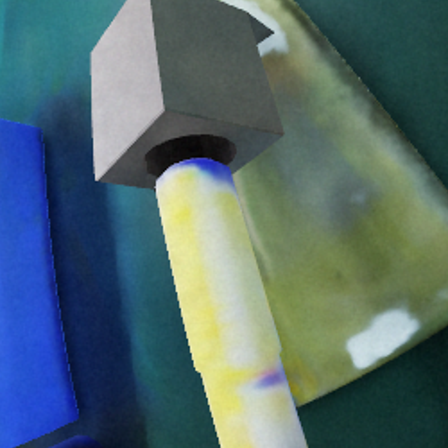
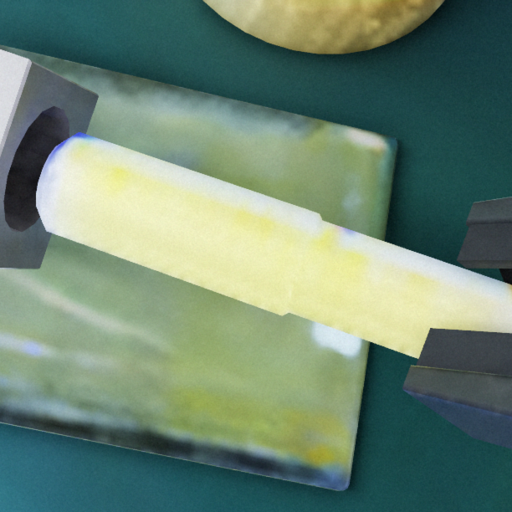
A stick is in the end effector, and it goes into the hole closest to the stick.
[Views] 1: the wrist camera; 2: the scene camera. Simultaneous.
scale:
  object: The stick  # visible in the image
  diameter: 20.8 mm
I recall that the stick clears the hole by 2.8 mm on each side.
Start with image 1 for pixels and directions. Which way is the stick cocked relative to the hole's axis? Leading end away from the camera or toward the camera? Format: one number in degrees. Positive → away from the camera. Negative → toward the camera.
-1
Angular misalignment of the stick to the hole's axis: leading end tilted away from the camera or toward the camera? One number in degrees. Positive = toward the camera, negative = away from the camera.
1
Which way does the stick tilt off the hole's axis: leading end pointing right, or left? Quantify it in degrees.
left, 3 deg
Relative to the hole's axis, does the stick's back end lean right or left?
right
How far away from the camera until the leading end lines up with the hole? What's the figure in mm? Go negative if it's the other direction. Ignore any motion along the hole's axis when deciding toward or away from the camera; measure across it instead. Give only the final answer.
-0.5
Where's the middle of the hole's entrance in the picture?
(189, 159)
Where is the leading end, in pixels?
(191, 170)
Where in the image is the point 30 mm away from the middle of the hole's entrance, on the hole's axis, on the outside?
(208, 261)
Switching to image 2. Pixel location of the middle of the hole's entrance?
(38, 169)
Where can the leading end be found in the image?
(52, 177)
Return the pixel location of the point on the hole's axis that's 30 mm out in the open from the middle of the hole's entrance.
(172, 218)
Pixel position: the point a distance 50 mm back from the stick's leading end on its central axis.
(285, 259)
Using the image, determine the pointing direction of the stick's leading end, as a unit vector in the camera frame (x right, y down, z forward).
[-0.93, -0.33, 0.17]
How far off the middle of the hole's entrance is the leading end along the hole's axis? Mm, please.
3.4 mm
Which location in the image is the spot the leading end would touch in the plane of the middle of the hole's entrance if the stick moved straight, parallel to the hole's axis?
(37, 172)
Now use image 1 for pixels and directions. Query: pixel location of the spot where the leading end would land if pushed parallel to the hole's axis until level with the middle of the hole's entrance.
(189, 159)
